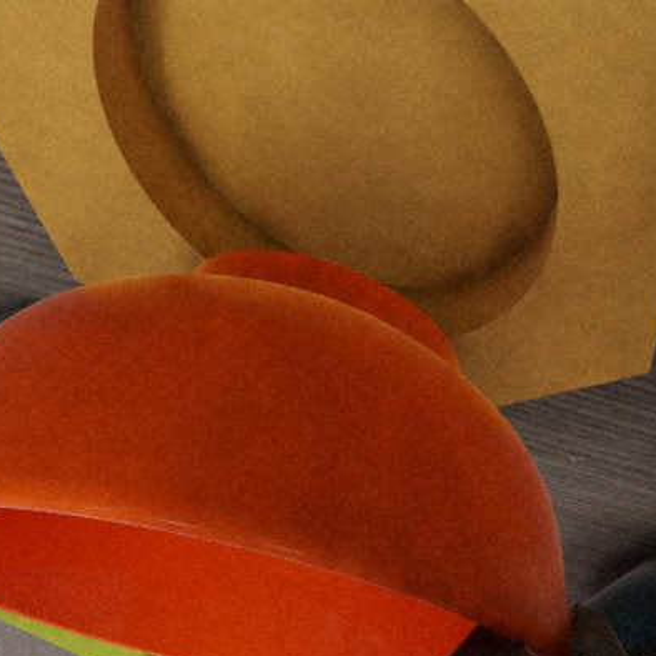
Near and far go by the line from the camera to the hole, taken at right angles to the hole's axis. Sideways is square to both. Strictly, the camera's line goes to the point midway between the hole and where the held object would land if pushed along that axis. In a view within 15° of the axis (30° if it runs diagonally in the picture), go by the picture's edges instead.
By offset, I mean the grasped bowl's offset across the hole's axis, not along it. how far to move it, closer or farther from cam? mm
closer, 18.1 mm
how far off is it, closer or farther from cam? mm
farther, 18.1 mm
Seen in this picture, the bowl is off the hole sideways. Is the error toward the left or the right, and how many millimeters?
Toward the right, 7.4 mm
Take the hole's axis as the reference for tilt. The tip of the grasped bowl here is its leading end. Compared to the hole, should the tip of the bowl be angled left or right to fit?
Right.
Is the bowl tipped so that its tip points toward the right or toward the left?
Its tip points toward the left.
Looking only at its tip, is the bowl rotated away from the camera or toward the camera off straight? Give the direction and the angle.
Toward the camera, 10°
